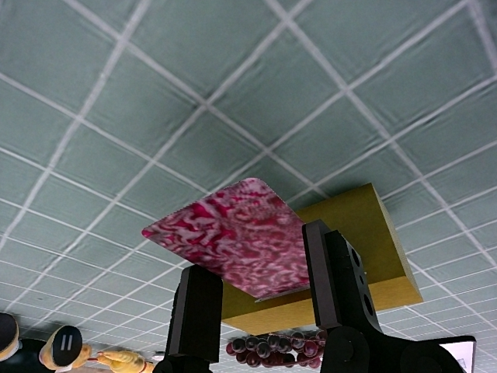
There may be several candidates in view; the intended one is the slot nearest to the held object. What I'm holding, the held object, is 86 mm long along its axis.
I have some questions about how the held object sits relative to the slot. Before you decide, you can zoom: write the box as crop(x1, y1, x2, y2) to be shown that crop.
crop(100, 73, 400, 373)
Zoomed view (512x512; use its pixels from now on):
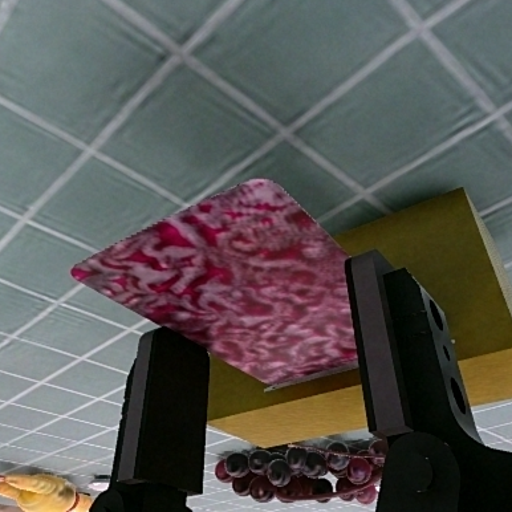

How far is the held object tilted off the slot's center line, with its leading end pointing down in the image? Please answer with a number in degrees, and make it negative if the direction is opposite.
-0.5

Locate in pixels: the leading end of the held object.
x=347, y=364

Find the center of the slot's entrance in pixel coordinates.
x=350, y=364

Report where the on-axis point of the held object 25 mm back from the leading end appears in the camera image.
x=306, y=335

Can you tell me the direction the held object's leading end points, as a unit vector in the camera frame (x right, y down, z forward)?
[0.58, 0.54, 0.61]

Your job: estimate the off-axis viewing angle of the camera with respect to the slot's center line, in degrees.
32.3

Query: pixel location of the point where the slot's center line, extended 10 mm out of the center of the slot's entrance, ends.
x=335, y=353

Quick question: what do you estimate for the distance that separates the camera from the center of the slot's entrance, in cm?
16.9 cm

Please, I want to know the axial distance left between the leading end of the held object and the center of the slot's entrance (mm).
1

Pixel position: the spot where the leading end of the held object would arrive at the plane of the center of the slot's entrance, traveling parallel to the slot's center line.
x=349, y=366
